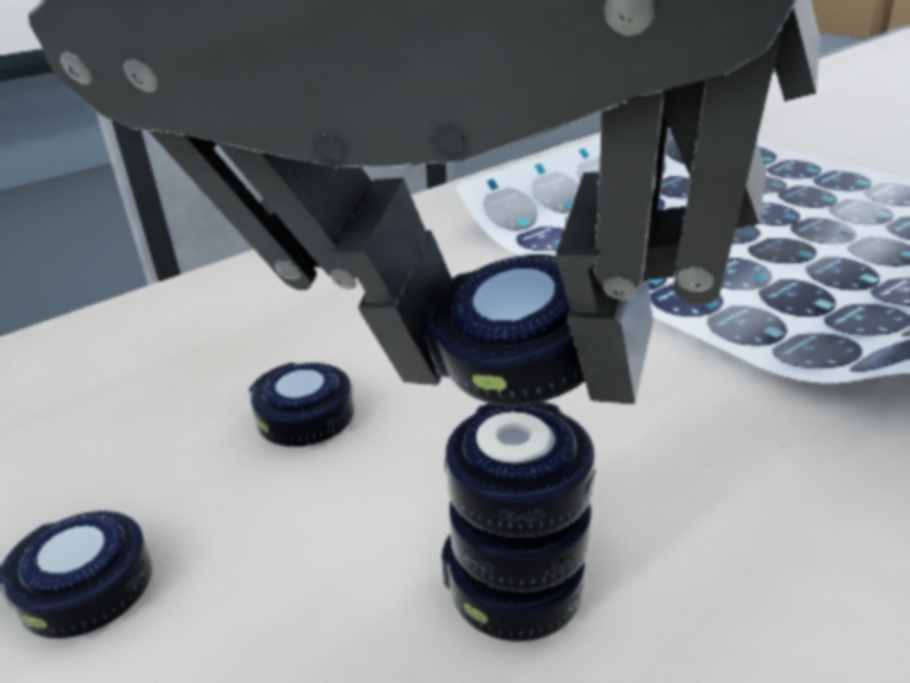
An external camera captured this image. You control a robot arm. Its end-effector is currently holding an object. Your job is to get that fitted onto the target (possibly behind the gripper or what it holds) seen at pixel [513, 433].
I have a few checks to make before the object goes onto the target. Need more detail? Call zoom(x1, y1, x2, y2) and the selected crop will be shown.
zoom(360, 280, 660, 580)
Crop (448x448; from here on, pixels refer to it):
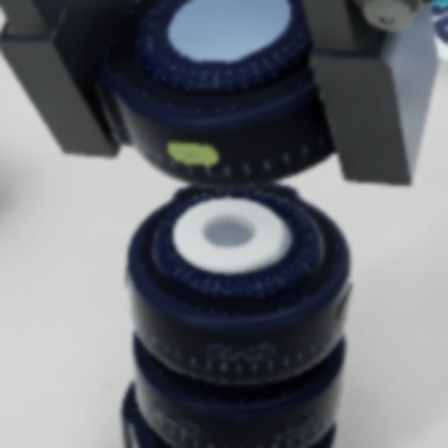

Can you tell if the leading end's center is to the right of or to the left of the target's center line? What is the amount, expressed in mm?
Right, 2 mm

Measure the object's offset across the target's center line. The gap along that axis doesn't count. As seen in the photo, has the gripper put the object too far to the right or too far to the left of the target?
It has put it too far to the right.

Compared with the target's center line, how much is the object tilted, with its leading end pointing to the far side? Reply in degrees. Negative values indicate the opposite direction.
8.6

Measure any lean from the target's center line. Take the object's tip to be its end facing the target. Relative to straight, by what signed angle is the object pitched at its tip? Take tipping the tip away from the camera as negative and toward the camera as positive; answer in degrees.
-8.6°

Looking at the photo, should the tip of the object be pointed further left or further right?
It should be pointed further left.

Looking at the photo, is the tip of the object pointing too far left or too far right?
It's pointing too far right.

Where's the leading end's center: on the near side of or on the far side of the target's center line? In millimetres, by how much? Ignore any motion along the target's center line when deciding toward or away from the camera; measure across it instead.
Near side, 1 mm

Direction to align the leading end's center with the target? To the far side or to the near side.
Far side

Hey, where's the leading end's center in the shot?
(242, 101)

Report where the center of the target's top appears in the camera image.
(228, 229)

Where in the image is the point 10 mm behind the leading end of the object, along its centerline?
(225, 35)

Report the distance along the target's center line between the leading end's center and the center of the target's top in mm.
20 mm

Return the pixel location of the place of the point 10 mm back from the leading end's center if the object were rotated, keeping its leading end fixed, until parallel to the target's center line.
(241, 26)

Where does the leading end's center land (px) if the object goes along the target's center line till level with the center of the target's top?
(243, 236)
